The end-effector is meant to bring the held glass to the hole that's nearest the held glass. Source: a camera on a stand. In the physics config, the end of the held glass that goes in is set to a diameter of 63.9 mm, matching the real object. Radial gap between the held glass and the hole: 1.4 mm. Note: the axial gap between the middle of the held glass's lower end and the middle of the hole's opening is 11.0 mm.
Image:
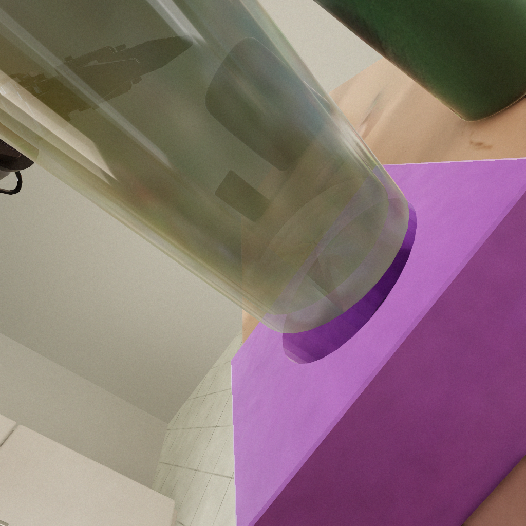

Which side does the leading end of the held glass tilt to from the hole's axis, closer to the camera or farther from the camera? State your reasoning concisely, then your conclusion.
If it were straight, the held glass would be seen about 71° from end-on
It's seen about 60° from end-on
Its tail end leans 71 - 60 = 11° closer to the camera, so its leading end points farther from the camera
Answer: farther

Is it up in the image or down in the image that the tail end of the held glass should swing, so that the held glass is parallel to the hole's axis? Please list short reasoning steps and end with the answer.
Leading end at (323, 252)
50 mm back along its center line: (212, 145)
If it were straight, that would be at (198, 162)
The difference has a component of 20.4 px up in the image
At about 3.42 px/mm, that's 20.4 / 3.42 = 6.0 mm
Its tail end leans asin(6.0 / 50) = 7° that way, so its leading end points down in the image
Answer: down

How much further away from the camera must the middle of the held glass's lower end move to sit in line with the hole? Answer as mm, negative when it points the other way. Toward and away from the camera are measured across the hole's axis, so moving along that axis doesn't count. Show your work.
Leading end at (323, 252), hole at (340, 277)
Gap along the axis ≈ 11.0 mm
Pushed straight in, it lands at (348, 270)
Its miss has a component of 2.8 px closer to the camera
Scale that way ≈ 1.14 px/mm
Offset = 2.8 / 1.14 = 2.5 mm
Answer: 2.5

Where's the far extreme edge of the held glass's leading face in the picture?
(293, 229)

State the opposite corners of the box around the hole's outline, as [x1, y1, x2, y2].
[282, 197, 417, 363]

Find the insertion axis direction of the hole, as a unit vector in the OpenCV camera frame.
[0.81, 0.55, 0.21]

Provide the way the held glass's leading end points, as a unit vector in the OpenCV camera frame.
[0.69, 0.59, 0.41]
